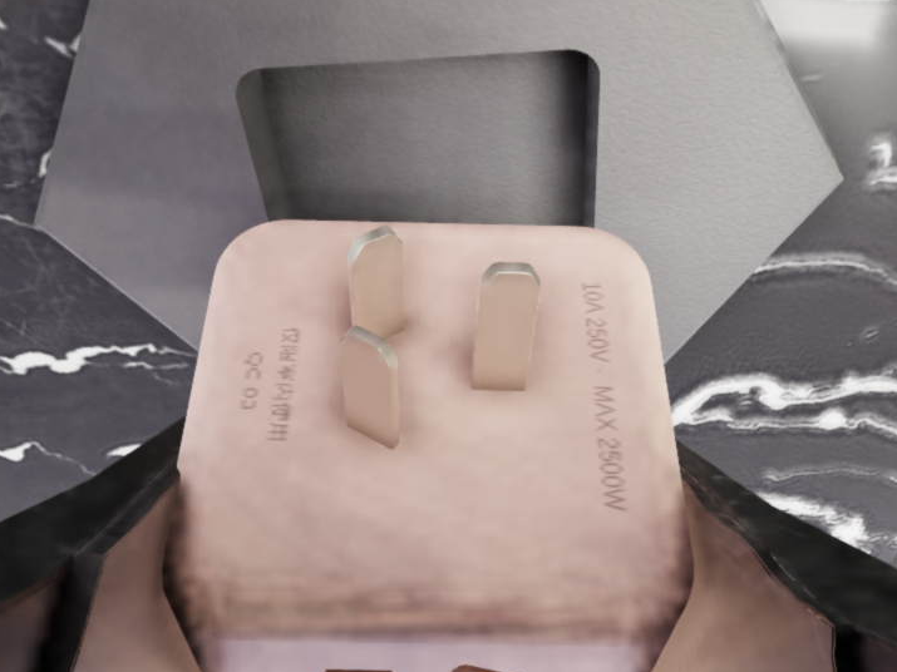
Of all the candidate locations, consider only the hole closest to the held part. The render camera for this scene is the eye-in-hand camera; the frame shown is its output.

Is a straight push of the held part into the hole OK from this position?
Not yet. Tilt the held part's back end 5 deg to the near side, pivoting on its leading end. Roll it 6 deg counterclockwise, as seen from its back end. Move the held part 1.0 mm left and 0.5 mm to the near side. Then guide it straight in.

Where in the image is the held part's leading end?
(432, 337)

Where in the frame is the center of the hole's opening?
(429, 204)

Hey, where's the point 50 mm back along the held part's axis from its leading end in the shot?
(425, 654)

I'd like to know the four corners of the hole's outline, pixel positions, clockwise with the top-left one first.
(228, 70), (601, 47), (591, 311), (296, 325)

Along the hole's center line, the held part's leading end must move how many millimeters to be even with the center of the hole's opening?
31.5 mm

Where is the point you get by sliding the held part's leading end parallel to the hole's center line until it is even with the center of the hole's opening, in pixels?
(434, 206)

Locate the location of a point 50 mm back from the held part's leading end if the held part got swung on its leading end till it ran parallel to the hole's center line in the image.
(425, 638)
